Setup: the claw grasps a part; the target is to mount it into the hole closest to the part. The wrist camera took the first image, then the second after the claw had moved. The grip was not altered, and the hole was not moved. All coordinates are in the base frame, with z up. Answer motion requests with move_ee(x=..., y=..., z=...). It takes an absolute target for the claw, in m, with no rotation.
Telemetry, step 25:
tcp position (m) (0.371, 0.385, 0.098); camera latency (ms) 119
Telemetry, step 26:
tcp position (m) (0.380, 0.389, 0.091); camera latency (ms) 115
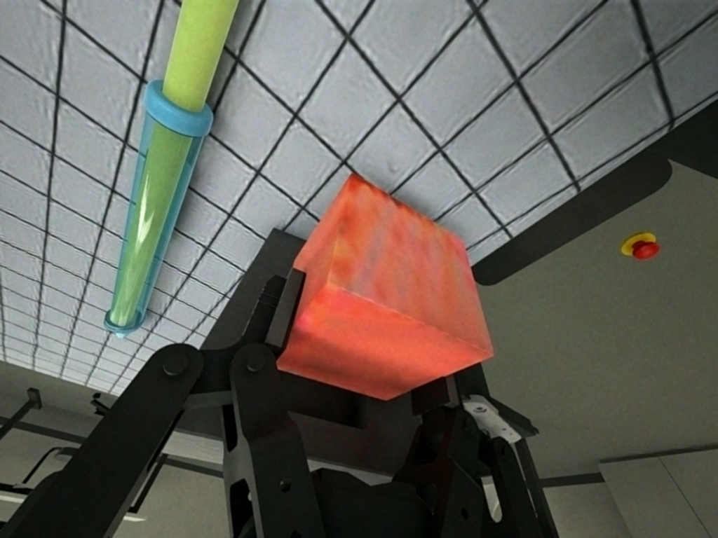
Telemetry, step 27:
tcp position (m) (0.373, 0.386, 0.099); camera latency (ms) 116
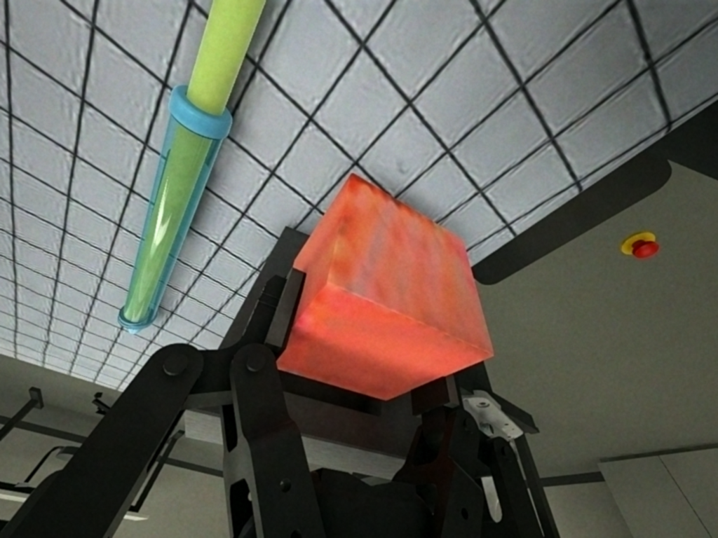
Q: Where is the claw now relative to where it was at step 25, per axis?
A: (0.002, 0.001, 0.001)
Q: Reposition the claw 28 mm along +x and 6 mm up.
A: move_ee(x=0.401, y=0.386, z=0.105)
